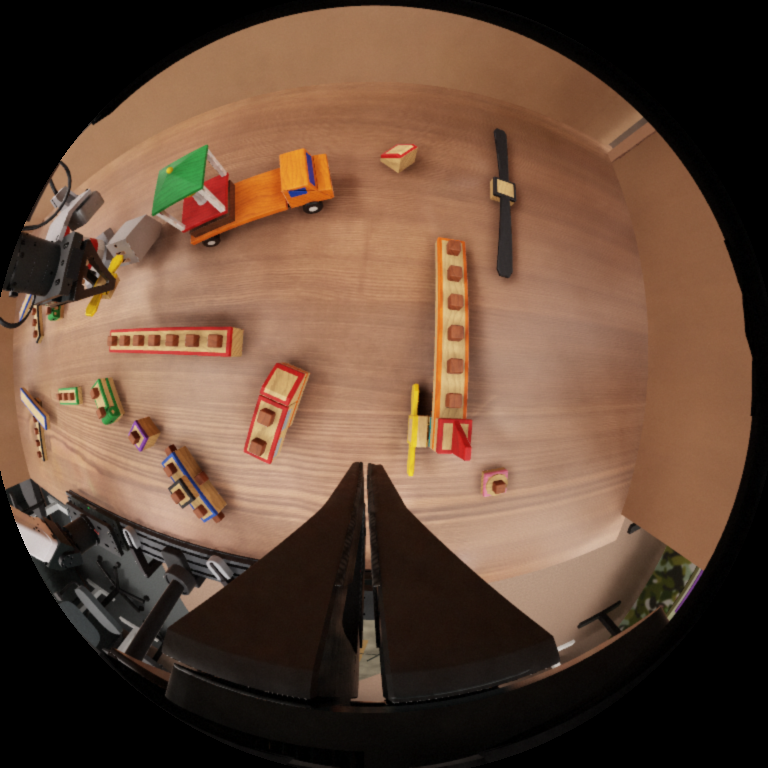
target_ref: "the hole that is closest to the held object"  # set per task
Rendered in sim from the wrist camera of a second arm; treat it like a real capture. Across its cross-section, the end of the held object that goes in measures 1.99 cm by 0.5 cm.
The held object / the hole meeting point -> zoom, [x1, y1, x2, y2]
[70, 220, 170, 320]
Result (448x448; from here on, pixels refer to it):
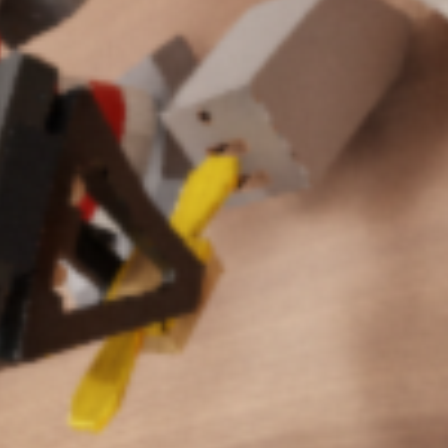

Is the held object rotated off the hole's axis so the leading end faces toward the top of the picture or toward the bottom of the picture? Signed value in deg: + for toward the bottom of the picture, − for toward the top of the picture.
-4

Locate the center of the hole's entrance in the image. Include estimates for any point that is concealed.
(226, 150)

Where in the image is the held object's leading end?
(226, 159)

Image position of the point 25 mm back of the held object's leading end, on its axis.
(188, 222)

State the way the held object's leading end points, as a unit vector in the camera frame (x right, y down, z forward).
[0.02, -0.94, 0.34]

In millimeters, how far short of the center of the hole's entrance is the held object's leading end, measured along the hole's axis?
2.8 mm

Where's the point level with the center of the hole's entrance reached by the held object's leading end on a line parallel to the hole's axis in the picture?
(230, 152)

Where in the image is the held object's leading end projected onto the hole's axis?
(222, 156)
